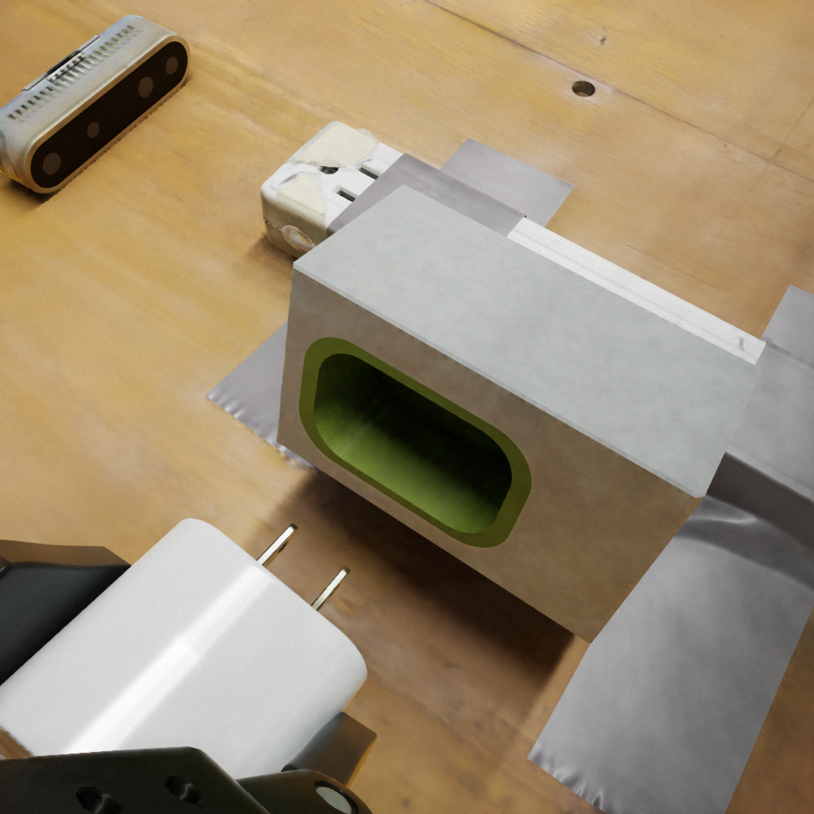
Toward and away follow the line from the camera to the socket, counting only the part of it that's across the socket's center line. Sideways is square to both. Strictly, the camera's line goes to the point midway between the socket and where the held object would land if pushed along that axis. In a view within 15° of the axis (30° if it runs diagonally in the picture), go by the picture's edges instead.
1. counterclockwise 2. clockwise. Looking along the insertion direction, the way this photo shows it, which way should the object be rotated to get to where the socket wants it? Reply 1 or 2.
1

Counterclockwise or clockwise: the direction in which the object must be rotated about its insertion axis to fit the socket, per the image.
counterclockwise

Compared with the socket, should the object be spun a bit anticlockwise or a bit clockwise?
anticlockwise

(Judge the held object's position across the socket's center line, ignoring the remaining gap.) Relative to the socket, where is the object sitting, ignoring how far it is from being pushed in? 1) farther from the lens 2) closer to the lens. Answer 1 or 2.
1

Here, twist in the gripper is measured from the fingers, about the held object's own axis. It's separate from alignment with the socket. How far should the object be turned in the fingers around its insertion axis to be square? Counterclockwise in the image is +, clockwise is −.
10°

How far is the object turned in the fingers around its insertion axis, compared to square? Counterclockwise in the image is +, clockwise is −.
-10°
